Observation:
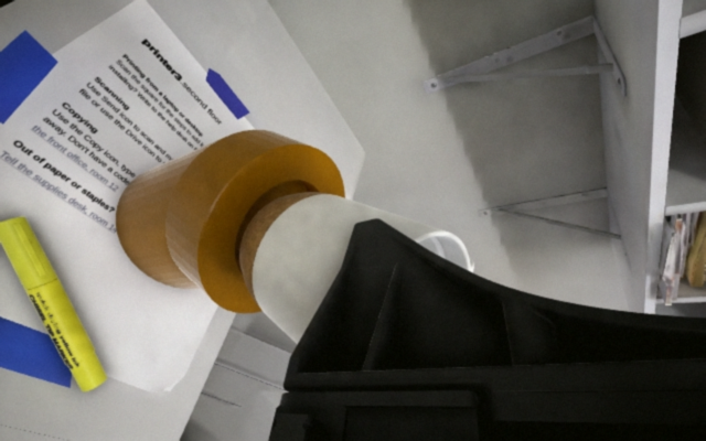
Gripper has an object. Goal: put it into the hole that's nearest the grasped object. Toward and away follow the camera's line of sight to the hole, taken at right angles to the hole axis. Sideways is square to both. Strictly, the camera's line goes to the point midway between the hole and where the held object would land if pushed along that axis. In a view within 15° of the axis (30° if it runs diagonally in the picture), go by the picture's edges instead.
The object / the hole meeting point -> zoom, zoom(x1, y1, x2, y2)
zoom(170, 130, 440, 400)
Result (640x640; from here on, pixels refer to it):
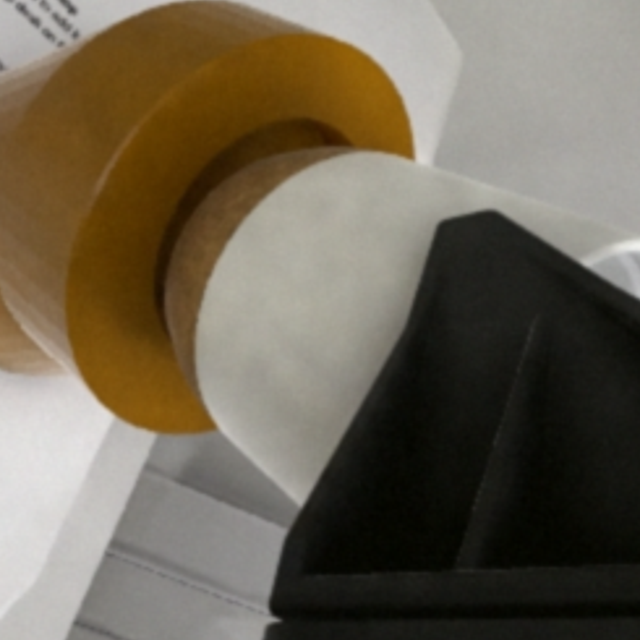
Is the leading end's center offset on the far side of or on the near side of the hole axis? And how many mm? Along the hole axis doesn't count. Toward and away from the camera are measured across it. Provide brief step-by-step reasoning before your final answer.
Leading end at [284, 273], hole at [272, 245]
Gap along the axis ≈ 19.1 mm
Pushed straight in, it lands at [243, 248]
Its miss has a component of 22.9 px to the near side
Scale that way ≈ 2.17 px/mm
Offset = 22.9 / 2.17 = 10.6 mm
=> near side, 10.6 mm
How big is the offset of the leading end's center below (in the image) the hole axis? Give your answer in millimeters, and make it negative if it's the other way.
5.5
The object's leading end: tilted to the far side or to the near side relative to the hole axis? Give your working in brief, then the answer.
If it were straight, the object would be seen about 50° from end-on
It's seen about 38° from end-on
Its tail end leans 50 - 38 = 12° to the near side, so its leading end points to the far side
=> far side
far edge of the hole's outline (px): [339, 287]
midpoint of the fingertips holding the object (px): [480, 234]
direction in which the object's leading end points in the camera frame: [-0.65, -0.27, 0.71]
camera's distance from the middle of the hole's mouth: 27.0 cm
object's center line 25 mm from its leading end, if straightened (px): [342, 311]
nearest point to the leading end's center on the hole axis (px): [312, 269]
